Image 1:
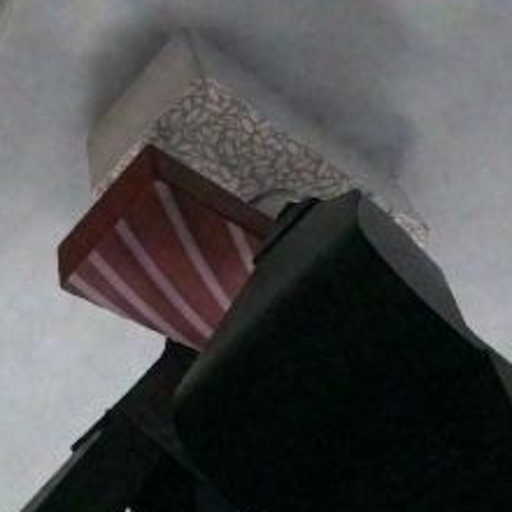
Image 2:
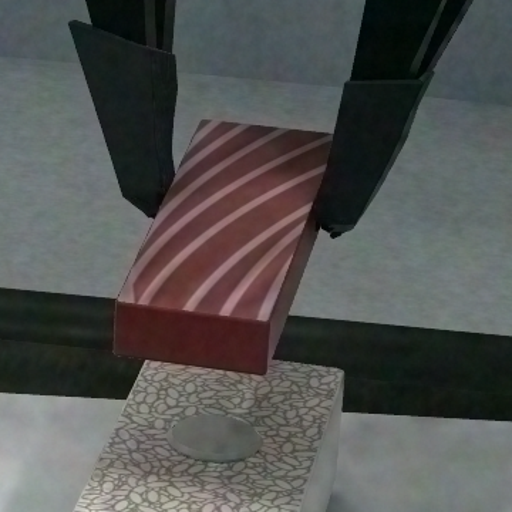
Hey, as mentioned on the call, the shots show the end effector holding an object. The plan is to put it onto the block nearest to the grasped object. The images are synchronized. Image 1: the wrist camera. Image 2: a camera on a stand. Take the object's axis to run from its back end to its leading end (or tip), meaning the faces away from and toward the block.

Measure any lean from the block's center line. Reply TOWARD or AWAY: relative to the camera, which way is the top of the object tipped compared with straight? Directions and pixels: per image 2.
TOWARD

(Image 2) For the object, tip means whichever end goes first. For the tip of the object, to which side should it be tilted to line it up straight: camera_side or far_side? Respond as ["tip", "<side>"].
["tip", "camera_side"]

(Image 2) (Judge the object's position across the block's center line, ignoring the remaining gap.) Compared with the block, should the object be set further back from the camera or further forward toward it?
Further forward

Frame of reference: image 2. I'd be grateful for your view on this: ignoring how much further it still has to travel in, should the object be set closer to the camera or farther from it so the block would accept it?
closer
